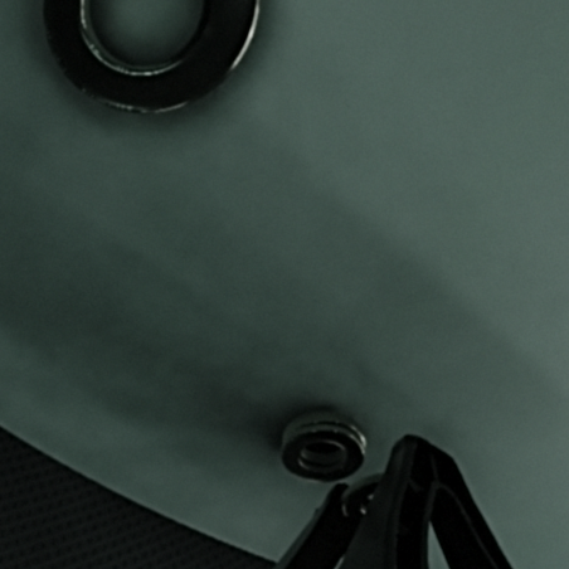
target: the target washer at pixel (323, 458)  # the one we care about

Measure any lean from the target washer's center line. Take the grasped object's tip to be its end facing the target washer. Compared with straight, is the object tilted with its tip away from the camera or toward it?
It's tilted with its tip toward the camera.
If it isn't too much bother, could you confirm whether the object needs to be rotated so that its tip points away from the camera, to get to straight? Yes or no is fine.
Yes
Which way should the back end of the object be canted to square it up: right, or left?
It should be canted left.
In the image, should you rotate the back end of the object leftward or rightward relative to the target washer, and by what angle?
Leftward, 2°
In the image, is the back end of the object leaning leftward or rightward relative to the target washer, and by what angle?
Rightward, 2°
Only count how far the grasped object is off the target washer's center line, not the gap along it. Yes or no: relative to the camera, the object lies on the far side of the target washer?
No
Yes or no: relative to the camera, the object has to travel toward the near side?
No
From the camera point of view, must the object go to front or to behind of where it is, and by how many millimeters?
To behind, 1 mm
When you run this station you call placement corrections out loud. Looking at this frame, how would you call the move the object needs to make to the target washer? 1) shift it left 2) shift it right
1
